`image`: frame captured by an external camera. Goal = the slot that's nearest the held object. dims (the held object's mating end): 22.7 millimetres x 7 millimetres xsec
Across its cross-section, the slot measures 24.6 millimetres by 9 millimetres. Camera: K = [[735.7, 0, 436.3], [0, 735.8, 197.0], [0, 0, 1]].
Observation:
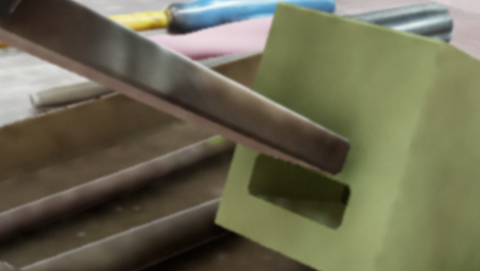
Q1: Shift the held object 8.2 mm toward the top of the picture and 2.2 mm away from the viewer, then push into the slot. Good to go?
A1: Not yet. That move goes the wrong way. Tilt the held object's rear end 11° toward the bottom of the picture and 9° toward the viewer, pivoting on its leading end. Twist it 3° clockwise, as seen from its rear end. Move the held object 8.2 mm toward the bottom of the picture and 2.2 mm away from the viewer. Then slide it straight in.
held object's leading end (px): [307, 148]
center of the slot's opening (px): [297, 189]
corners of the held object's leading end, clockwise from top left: [278, 123], [352, 141], [339, 177], [266, 155]
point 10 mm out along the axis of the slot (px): [262, 185]
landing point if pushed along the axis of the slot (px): [312, 149]
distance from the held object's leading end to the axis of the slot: 8.5 mm
